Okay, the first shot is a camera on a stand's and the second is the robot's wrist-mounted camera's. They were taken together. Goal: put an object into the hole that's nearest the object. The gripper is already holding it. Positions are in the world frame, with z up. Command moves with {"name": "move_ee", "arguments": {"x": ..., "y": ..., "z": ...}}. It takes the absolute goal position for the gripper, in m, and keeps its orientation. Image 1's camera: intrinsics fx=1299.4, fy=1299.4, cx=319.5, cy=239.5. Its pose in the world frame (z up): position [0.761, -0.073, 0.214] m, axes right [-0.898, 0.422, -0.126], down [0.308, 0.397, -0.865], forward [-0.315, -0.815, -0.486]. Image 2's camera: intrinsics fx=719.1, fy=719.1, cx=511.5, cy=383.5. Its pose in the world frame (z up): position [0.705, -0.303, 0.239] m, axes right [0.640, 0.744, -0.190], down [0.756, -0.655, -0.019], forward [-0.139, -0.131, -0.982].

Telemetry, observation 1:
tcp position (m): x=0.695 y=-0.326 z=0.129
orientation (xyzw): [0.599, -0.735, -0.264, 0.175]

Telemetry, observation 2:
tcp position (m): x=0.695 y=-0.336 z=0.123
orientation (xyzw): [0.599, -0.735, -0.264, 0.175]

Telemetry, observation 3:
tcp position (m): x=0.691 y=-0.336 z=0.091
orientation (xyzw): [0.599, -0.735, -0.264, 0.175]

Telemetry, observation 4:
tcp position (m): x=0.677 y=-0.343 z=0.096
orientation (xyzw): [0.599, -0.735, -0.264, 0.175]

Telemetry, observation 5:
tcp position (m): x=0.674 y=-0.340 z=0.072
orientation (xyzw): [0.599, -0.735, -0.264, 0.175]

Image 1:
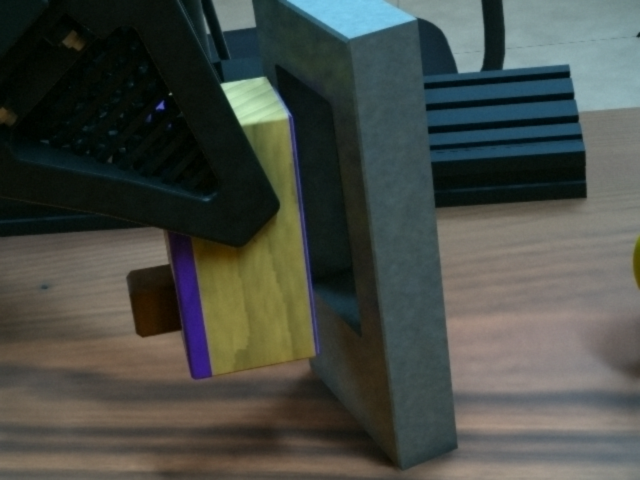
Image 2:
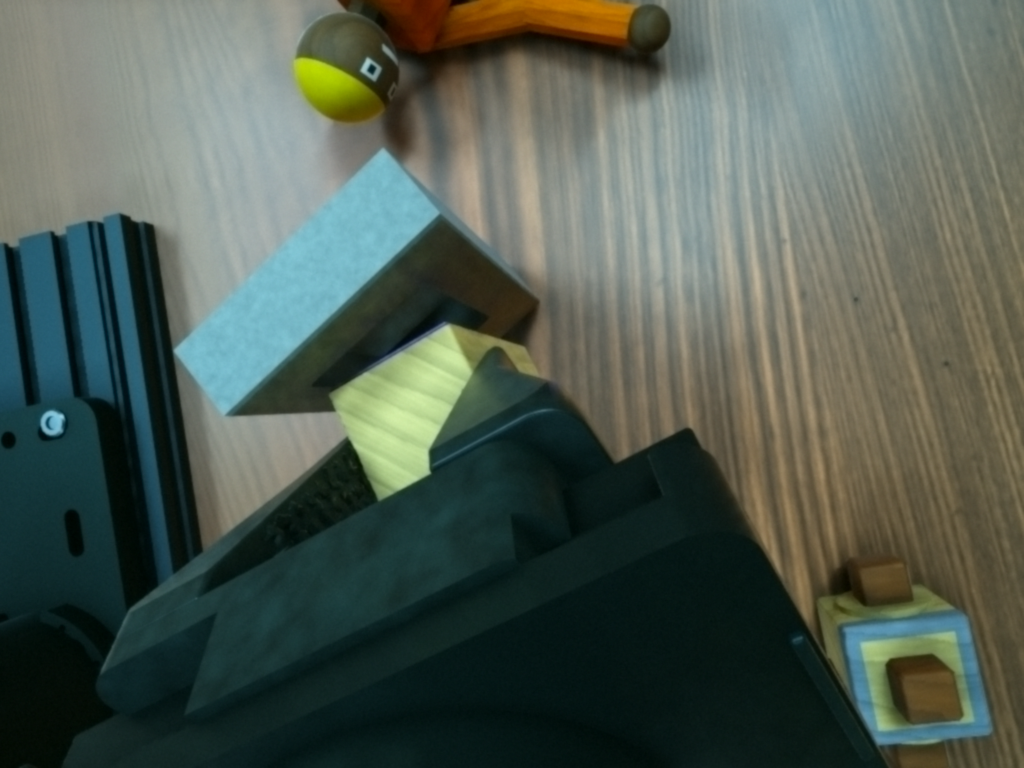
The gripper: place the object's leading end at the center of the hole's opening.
{"name": "move_ee", "arguments": {"x": 0.667, "y": -0.342, "z": 0.073}}

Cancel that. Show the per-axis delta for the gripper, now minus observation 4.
x=-0.003 y=0.003 z=-0.024

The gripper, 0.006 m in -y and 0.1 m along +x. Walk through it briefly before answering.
Now at x=0.674 y=-0.340 z=0.072
Move by x=0.100 y=-0.006 z=0.000
x: 0.674 + 0.100 = 0.774
y: -0.340 - 0.006 = -0.346
z: 0.072 + 0.000 = 0.072
Final answer: {"name": "move_ee", "arguments": {"x": 0.774, "y": -0.346, "z": 0.072}}
